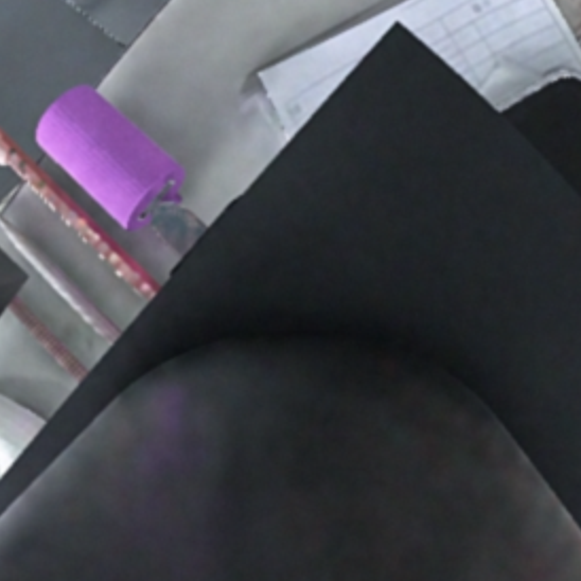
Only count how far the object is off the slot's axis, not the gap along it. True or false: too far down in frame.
True
